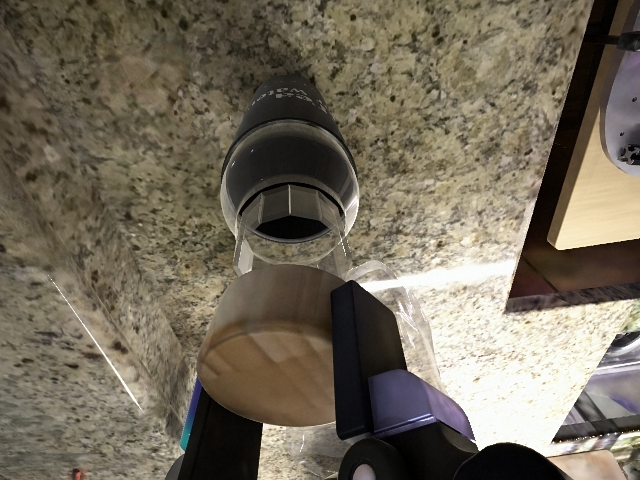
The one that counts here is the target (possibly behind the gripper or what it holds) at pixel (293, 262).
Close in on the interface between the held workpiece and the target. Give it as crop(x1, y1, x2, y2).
crop(180, 170, 470, 460)
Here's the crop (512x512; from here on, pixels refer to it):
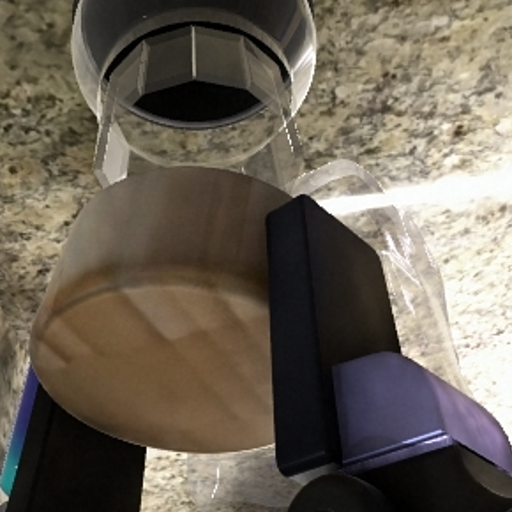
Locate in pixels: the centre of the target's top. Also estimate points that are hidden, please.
(199, 163)
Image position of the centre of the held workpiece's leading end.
(202, 265)
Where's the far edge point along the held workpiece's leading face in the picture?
(205, 343)
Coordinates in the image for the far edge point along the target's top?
(202, 239)
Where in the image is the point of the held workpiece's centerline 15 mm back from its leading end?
(191, 336)
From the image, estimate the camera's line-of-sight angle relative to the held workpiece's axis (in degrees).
50
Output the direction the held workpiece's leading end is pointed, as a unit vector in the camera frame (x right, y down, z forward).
[0.06, -0.58, 0.81]
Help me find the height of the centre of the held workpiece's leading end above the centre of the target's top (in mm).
19.3
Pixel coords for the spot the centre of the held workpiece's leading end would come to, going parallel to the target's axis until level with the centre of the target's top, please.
(200, 197)
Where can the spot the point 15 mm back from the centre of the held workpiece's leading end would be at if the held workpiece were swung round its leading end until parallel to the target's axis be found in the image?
(204, 333)
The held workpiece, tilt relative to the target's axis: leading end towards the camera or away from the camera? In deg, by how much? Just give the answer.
2 degrees towards
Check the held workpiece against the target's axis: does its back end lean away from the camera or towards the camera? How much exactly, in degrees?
2 degrees away
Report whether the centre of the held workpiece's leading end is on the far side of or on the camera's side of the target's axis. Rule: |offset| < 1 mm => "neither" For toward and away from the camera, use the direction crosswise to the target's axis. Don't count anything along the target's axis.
Far side
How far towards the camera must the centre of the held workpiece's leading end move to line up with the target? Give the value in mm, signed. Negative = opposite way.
9.2
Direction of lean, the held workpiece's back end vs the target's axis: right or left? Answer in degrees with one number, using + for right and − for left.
-8
